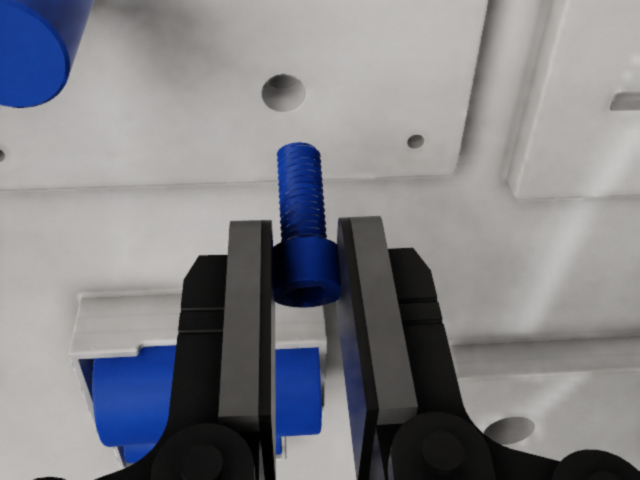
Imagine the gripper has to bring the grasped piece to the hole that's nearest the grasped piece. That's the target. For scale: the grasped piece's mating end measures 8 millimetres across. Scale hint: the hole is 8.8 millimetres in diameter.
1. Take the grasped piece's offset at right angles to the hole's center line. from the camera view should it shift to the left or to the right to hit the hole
to the left

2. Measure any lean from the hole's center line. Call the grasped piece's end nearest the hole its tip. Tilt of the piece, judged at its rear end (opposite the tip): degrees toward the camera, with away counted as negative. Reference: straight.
-20°

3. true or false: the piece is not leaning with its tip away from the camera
true
